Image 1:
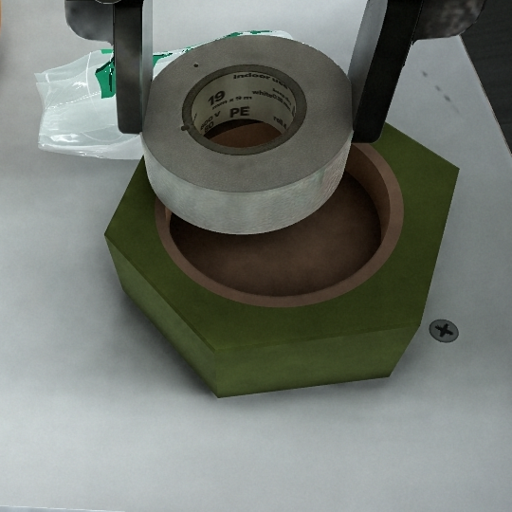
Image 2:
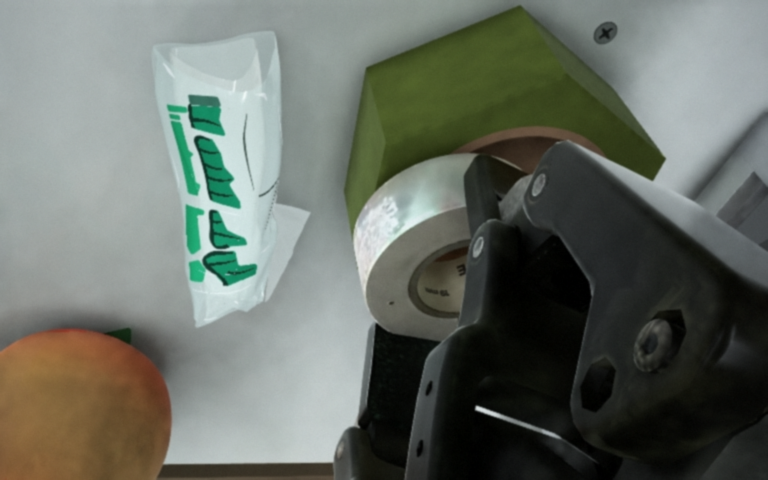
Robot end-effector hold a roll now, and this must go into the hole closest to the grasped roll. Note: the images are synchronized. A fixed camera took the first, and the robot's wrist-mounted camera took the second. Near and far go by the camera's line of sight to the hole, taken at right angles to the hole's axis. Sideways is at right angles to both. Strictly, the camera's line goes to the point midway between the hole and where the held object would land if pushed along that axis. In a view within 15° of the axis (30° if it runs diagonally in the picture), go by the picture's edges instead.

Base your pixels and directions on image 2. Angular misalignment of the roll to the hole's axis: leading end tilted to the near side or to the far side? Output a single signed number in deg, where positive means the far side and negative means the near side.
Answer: 0
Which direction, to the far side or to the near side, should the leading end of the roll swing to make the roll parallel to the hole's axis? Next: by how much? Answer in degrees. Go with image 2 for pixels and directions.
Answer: 0°
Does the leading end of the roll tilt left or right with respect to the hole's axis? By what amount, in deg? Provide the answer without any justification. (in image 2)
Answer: left, 1°
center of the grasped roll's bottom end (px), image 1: (241, 154)
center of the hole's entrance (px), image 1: (271, 202)
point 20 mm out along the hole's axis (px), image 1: (275, 157)
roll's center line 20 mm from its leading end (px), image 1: (242, 107)
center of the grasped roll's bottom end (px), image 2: (447, 229)
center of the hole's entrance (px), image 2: (507, 217)
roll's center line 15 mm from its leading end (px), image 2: (460, 267)
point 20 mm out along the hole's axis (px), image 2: (528, 268)
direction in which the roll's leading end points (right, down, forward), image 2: [-0.17, -0.69, 0.70]
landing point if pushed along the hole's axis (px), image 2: (446, 226)
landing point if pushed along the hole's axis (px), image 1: (241, 156)
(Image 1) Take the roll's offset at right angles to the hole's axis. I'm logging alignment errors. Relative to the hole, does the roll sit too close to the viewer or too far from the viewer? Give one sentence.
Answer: It sits too far from the viewer.
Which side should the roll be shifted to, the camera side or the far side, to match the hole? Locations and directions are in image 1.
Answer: The camera side, 15.8 mm.
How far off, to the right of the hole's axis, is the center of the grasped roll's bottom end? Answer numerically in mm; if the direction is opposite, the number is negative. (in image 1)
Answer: -8.6
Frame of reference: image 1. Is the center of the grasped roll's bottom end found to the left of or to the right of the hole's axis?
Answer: left
